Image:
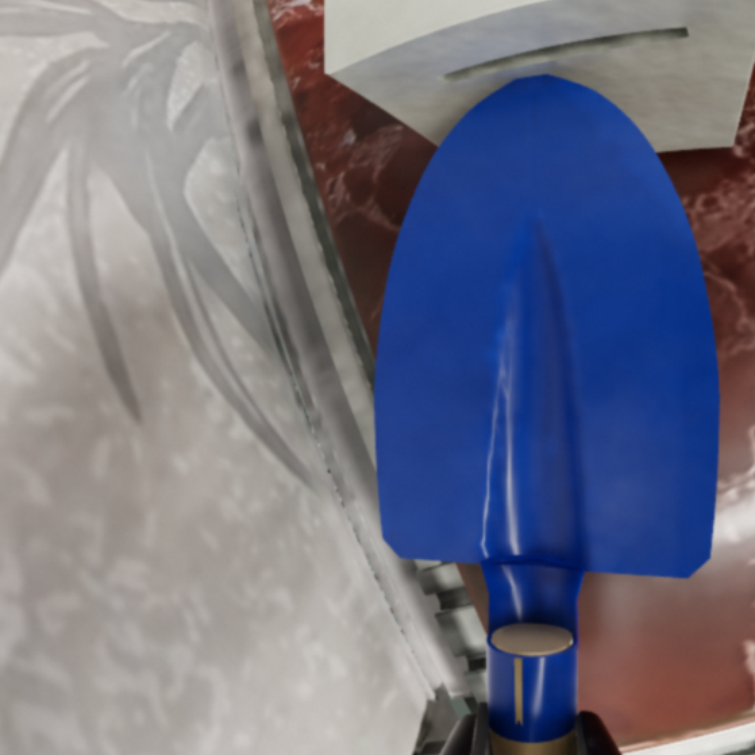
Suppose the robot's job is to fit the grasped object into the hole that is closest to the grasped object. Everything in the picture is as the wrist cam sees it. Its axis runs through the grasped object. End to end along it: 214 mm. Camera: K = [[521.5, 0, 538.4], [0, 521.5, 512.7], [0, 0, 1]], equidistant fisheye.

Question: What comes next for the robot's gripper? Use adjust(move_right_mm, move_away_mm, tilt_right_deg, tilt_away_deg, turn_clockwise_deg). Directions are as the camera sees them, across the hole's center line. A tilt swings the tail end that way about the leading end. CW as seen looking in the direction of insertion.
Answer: adjust(6.2, -7.7, 6, 7, 0)

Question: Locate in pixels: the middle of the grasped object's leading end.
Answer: (532, 77)

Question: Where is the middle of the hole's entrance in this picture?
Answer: (561, 51)

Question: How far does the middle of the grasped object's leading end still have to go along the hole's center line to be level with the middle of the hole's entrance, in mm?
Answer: 0.5 mm

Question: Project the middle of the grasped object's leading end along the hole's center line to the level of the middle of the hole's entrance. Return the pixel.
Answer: (531, 75)
